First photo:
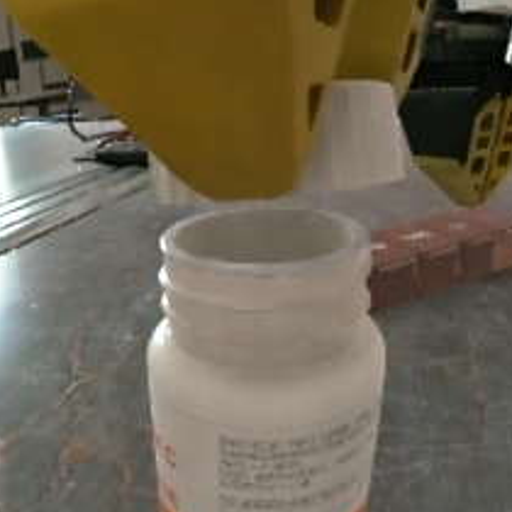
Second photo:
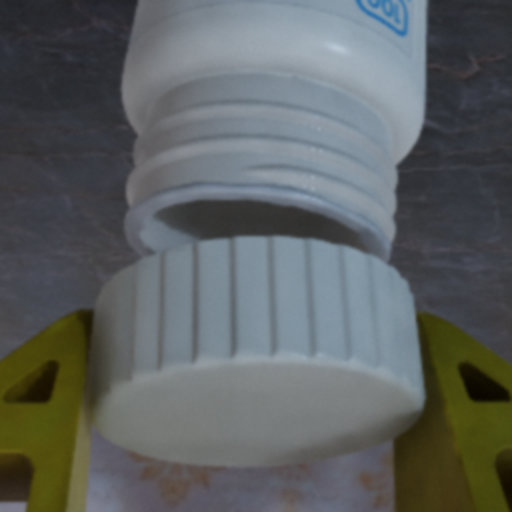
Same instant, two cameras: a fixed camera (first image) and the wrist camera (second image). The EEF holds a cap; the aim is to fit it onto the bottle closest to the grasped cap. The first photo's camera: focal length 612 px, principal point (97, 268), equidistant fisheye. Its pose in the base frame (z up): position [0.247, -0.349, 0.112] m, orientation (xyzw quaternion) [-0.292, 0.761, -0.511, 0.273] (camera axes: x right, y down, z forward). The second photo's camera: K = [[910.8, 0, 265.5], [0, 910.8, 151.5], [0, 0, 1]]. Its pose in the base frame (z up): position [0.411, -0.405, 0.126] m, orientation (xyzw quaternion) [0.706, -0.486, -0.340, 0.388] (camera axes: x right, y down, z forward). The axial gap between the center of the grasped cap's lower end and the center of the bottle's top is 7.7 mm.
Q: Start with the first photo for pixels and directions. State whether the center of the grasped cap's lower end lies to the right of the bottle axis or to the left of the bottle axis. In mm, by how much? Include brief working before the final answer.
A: Leading end at (279, 187), bottle at (264, 232)
Gap along the axis ≈ 7.7 mm
Pushed straight on, it lands at (280, 231)
Its miss has a component of 16.6 px to the right
Scale that way ≈ 5.85 px/mm
Offset = 16.6 / 5.85 = 2.8 mm
=> 2.8 mm right
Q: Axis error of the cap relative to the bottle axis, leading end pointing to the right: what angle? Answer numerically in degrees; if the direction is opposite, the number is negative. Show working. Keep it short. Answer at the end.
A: Leading end at (279, 187)
10 mm back along its center line: (271, 127)
If it were straight, that would be at (276, 127)
The difference has a component of 4.4 px to the left
At about 6.06 px/mm, that's 4.4 / 6.06 = 0.7 mm
Its tail end leans asin(0.7 / 10) = 4° that way, so its leading end points to the right
=> +4
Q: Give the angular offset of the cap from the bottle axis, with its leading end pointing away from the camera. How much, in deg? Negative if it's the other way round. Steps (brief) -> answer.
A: If it were straight, the cap would be seen about 77° from end-on
It's seen about 86° from end-on
Its tail end leans 86 - 77 = 9° further from the camera, so its leading end points nearer to the camera
=> -9
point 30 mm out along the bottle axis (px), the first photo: (252, 52)
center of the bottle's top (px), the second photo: (255, 249)
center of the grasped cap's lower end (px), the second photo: (254, 311)
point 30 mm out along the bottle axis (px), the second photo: (228, 484)
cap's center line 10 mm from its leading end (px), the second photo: (256, 385)
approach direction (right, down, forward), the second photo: [0.10, -0.88, 0.47]
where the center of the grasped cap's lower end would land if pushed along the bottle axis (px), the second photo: (260, 257)
